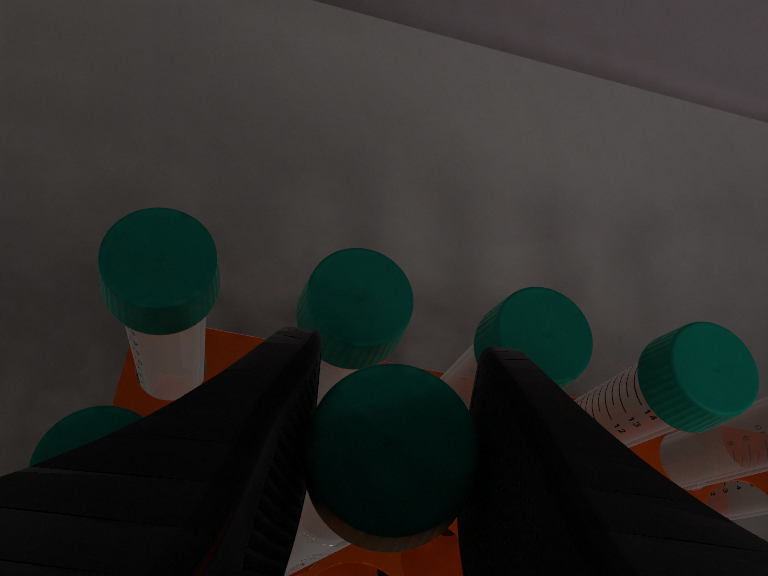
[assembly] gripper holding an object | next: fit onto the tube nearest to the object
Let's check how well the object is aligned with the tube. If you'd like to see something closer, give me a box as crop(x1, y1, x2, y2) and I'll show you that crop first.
crop(190, 306, 460, 576)
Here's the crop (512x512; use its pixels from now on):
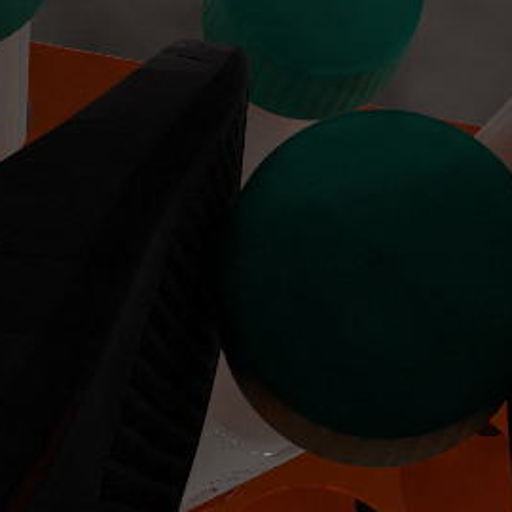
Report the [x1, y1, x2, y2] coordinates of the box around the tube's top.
[174, 257, 364, 457]
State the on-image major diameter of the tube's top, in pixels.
200
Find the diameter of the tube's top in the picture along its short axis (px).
191
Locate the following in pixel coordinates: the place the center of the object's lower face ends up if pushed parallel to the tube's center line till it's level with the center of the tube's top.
(300, 359)
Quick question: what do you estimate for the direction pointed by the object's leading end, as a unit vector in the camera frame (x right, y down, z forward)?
[-0.04, 0.42, 0.91]
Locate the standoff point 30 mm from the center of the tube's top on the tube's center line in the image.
(349, 282)
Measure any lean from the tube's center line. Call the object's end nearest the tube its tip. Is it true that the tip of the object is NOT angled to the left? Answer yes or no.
yes
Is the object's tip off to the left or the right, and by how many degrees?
The right, 10.9°
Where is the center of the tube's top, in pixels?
(271, 354)
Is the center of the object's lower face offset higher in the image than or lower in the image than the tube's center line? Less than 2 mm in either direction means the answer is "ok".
ok
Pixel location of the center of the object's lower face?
(375, 299)
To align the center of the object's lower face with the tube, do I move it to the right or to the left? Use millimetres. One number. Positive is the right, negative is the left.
-2.5
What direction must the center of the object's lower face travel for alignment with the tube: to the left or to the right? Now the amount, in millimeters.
2.5 mm left
